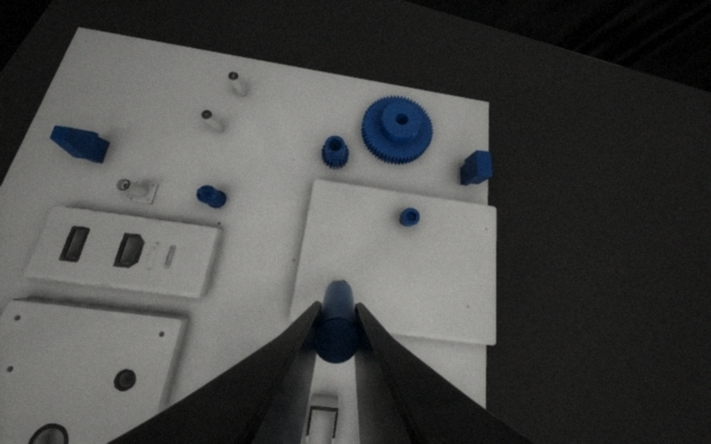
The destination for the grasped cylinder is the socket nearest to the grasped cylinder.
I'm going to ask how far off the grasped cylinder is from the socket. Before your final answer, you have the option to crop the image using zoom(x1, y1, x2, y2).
zoom(280, 250, 400, 370)
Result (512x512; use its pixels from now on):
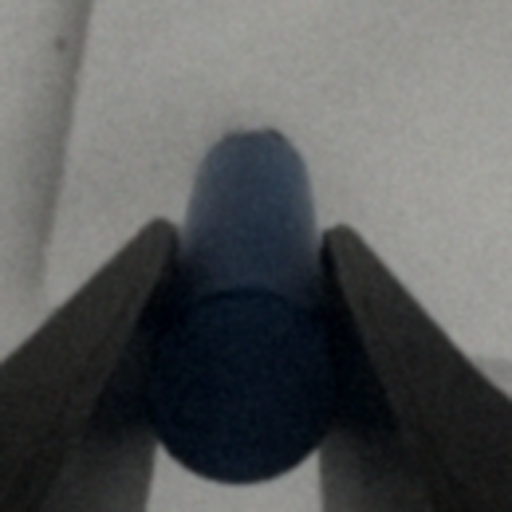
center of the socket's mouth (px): (252,176)
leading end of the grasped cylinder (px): (252,188)
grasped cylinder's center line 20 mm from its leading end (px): (249,246)
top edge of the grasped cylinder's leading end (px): (252,129)
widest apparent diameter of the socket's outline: 104 px
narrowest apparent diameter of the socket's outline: 99 px
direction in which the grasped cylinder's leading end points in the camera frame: [-0.06, 0.01, 1.00]
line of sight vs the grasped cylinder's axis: 18°
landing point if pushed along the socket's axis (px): (251,163)
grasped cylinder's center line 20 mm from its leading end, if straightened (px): (252,214)
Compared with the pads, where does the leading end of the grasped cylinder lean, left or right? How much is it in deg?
0°
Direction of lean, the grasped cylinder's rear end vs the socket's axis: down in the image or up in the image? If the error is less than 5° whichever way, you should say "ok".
down
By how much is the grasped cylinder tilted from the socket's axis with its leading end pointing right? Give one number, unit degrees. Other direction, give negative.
1
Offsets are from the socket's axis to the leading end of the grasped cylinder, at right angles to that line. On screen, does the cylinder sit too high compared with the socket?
Yes
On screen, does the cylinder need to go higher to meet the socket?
No
